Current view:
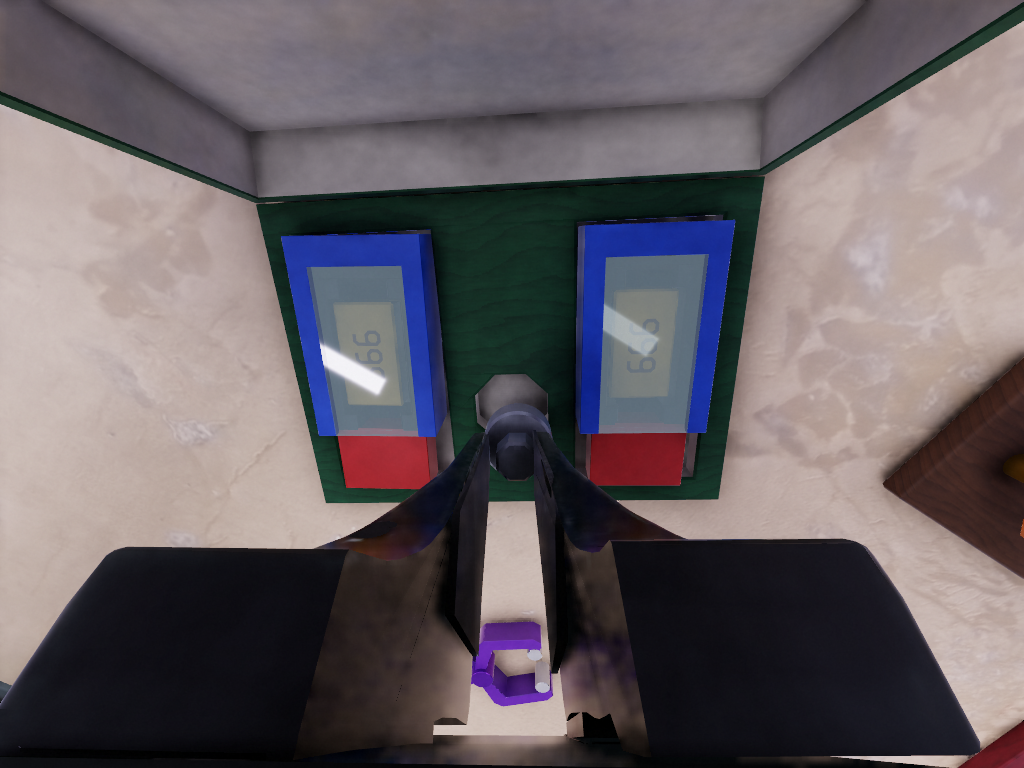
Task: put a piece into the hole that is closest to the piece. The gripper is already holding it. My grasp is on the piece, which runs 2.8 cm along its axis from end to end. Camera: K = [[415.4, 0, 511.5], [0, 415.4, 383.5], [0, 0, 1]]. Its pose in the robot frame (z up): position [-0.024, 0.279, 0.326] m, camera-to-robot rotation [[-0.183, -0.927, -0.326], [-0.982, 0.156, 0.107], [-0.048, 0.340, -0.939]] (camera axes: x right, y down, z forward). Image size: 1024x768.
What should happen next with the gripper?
Tilt the piece's tail end 7° away from the camera, pivoting on its leading end. Move the piece 3.6 mm left and 8.1 mm towards the camera. Then slide it straight in.

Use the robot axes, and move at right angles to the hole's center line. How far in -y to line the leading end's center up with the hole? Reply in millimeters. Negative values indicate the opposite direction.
-1.3

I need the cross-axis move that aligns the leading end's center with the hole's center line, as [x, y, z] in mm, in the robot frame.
[8.8, 1.3, 0.0]

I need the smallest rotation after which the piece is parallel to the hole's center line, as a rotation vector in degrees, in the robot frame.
[-2, -7, 0]

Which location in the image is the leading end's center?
(518, 434)

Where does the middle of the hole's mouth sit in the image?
(511, 409)

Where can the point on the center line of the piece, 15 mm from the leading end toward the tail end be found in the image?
(517, 448)

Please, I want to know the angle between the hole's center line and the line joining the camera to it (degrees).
24

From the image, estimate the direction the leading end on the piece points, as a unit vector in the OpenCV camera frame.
[0.03, -0.22, 0.97]

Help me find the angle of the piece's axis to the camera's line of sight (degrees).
20

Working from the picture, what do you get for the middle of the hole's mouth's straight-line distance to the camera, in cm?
16.7 cm

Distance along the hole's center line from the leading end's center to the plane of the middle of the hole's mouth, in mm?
5.0 mm

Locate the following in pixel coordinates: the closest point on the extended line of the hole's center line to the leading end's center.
(511, 414)

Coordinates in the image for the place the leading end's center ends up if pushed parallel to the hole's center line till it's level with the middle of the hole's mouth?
(518, 428)
